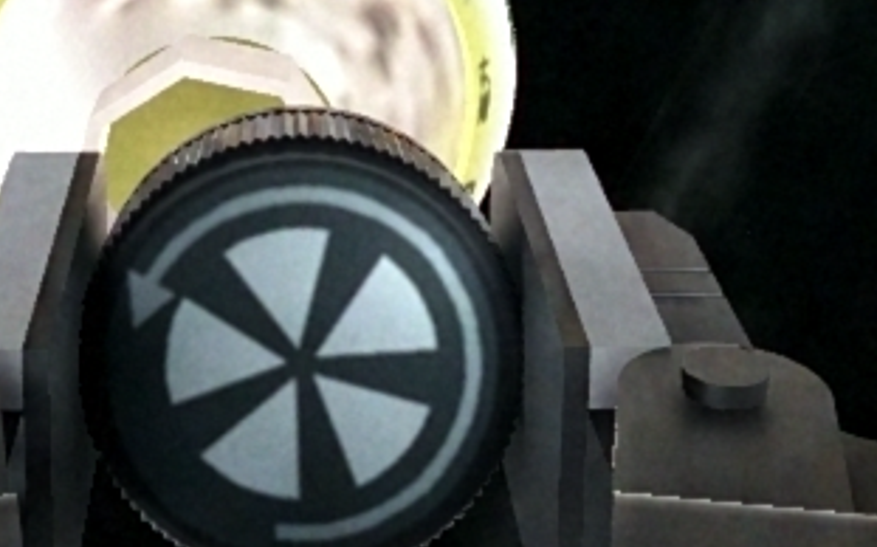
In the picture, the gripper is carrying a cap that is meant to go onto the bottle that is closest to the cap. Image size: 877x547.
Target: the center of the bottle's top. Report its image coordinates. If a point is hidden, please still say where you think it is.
[208, 199]

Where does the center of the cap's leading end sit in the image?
[300, 309]

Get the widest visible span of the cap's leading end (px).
411

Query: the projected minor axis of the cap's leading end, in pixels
406

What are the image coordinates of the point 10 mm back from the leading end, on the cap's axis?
[301, 341]

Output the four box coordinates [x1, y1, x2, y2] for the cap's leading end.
[94, 105, 505, 513]

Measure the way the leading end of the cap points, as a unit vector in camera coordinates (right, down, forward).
[-0.01, -0.02, 1.00]

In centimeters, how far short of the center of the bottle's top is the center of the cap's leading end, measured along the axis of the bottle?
2.63 cm

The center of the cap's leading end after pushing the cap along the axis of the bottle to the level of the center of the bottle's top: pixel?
[302, 215]

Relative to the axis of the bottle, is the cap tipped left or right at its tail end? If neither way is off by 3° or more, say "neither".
neither

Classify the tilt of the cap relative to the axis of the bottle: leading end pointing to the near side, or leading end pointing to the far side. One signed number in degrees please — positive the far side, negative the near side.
5.7

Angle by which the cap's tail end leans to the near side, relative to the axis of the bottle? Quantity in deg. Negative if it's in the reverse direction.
5.7
